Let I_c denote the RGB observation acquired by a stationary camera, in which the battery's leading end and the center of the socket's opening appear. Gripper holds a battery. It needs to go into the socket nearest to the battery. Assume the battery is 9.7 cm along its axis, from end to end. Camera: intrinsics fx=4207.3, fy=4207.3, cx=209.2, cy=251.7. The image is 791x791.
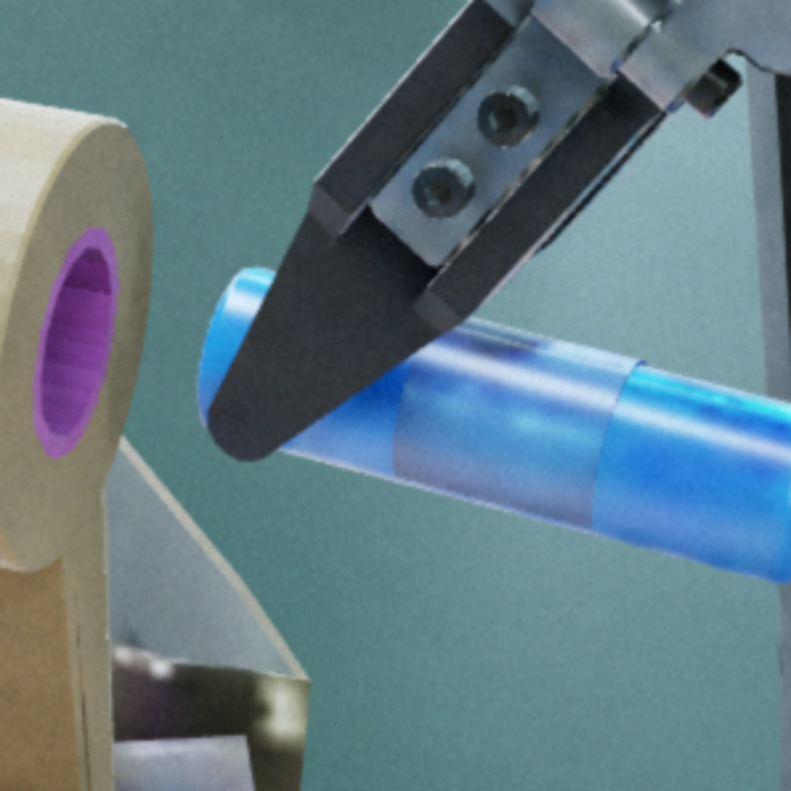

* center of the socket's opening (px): (76, 345)
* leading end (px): (225, 347)
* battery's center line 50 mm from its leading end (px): (681, 466)
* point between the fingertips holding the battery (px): (249, 426)
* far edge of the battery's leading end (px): (249, 352)
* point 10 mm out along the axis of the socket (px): (165, 362)
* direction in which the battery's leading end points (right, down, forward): [-0.92, -0.24, 0.30]
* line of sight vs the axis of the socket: 72 degrees
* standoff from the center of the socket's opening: 16.2 mm
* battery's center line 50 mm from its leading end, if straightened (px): (690, 434)
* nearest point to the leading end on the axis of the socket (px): (220, 373)
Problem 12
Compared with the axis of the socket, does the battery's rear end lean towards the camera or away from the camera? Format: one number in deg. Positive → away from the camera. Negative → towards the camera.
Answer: -1
